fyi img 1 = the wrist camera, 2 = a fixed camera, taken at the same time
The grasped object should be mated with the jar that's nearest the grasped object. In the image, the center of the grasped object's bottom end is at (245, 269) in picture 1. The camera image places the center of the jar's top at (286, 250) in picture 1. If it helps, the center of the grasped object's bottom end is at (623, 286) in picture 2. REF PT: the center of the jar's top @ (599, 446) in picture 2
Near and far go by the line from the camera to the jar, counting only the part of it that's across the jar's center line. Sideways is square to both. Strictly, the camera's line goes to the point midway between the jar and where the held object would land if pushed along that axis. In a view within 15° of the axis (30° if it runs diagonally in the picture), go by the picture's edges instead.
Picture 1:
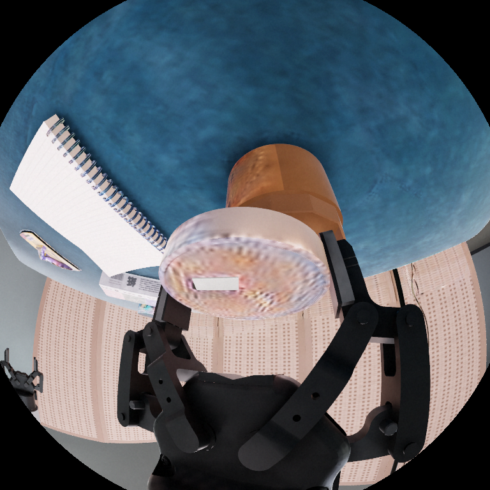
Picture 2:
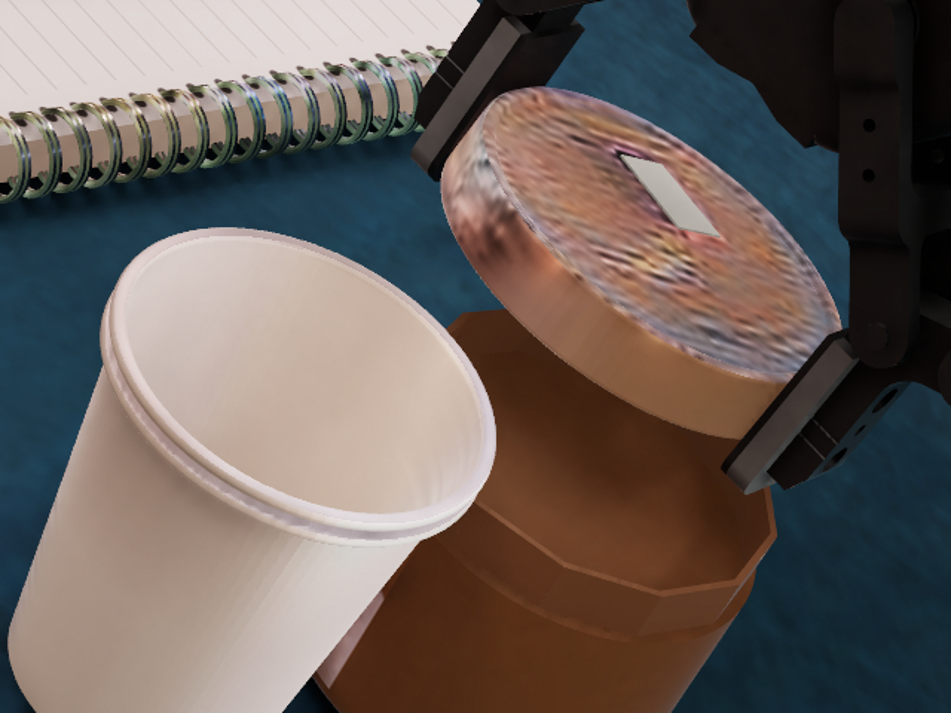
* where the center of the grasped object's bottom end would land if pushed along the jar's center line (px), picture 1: (245, 241)
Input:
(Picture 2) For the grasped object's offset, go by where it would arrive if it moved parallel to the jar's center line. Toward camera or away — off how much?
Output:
24.6 mm away from the camera.
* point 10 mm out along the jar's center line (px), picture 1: (287, 264)
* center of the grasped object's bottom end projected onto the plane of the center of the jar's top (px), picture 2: (583, 351)
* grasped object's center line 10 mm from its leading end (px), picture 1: (244, 286)
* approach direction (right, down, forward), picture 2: [-0.42, 0.70, 0.58]
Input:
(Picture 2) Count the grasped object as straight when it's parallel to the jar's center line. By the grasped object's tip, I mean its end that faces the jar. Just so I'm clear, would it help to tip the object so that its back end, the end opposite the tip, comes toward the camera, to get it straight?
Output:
Yes
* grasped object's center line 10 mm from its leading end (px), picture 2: (651, 249)
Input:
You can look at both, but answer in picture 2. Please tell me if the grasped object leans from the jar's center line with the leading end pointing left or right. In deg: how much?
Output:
left, 5°
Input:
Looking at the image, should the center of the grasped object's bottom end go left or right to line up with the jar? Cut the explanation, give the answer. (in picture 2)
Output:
right
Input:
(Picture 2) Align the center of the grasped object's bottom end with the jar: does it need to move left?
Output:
no
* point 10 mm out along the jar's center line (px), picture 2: (622, 409)
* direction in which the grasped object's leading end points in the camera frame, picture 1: [0.04, -0.76, 0.64]
